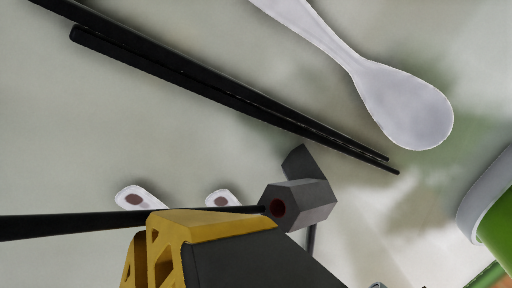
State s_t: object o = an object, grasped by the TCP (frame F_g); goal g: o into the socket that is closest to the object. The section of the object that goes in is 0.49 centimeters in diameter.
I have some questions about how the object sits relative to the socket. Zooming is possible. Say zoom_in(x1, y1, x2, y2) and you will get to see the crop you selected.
zoom_in(210, 170, 310, 270)
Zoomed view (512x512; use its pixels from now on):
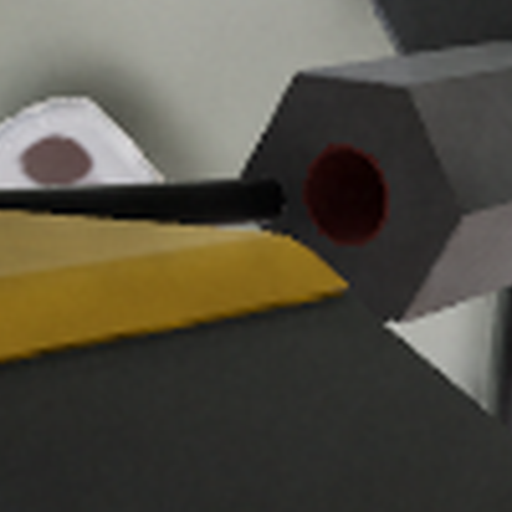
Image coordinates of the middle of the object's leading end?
(273, 199)
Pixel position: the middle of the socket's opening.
(346, 195)
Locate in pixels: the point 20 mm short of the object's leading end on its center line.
(140, 209)
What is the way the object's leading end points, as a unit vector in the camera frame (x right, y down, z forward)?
[0.62, 0.10, 0.78]
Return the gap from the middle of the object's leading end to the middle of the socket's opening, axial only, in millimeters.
0.5
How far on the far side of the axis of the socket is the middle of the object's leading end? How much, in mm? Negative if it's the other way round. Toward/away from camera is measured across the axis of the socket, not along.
8.1
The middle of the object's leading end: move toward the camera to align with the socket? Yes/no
Yes
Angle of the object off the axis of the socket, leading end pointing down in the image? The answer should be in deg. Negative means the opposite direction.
5
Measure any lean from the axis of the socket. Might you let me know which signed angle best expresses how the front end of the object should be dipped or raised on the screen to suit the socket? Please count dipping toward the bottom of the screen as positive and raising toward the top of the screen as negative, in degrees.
-5°
